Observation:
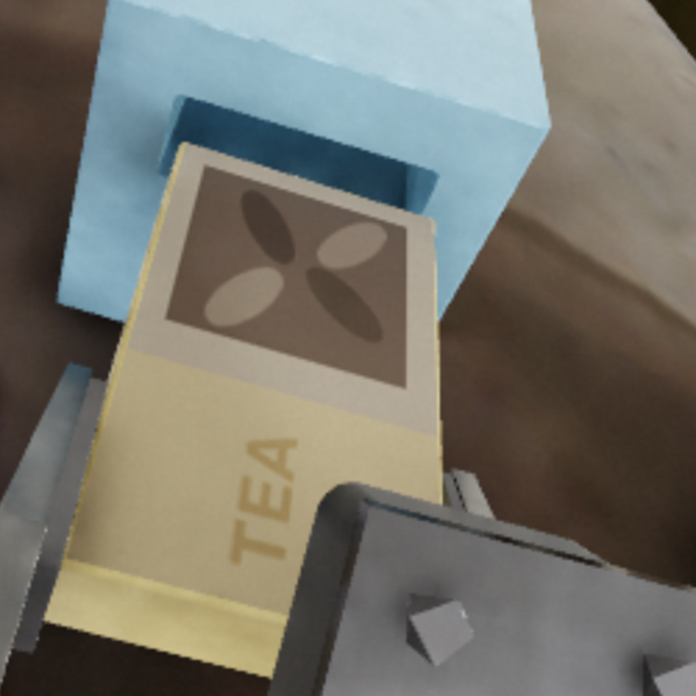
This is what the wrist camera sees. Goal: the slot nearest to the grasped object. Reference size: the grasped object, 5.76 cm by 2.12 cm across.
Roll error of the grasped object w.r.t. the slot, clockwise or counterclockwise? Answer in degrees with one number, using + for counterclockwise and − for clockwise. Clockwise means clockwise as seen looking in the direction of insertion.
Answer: -3.0
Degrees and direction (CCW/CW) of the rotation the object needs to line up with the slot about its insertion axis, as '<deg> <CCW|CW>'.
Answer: 3.0 CCW
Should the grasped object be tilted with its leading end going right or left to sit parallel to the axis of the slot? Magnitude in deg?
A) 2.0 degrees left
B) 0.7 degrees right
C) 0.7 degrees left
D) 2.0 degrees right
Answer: D
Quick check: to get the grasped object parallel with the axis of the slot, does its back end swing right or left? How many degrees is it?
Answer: 2.0 degrees left
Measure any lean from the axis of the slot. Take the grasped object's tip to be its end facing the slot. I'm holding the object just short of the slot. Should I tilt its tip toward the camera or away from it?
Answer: Away from the camera.
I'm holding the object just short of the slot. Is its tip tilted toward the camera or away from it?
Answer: Toward the camera.
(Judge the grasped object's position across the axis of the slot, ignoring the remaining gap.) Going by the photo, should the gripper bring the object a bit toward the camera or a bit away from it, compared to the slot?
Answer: A bit toward the camera, 4.1 mm.
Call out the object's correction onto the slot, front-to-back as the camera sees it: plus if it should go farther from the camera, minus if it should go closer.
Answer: -4.1 mm
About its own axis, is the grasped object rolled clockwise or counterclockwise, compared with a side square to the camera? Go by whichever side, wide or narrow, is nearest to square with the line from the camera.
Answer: clockwise
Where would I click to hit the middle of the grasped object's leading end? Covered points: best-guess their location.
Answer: [295, 211]
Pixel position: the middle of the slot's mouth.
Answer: [294, 173]
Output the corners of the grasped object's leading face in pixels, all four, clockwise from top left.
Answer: [182, 137], [437, 217], [398, 277], [159, 205]
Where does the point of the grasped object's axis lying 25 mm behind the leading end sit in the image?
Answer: [283, 298]
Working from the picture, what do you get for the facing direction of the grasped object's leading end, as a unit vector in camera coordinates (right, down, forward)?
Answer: [0.12, -0.65, 0.75]
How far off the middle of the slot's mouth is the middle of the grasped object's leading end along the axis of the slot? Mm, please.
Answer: 7.7 mm
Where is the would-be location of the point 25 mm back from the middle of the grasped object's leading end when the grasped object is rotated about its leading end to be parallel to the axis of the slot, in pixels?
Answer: [280, 293]
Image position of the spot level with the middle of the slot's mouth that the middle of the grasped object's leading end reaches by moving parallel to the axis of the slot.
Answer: [299, 189]
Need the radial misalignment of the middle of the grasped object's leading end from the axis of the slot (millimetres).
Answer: 4.5
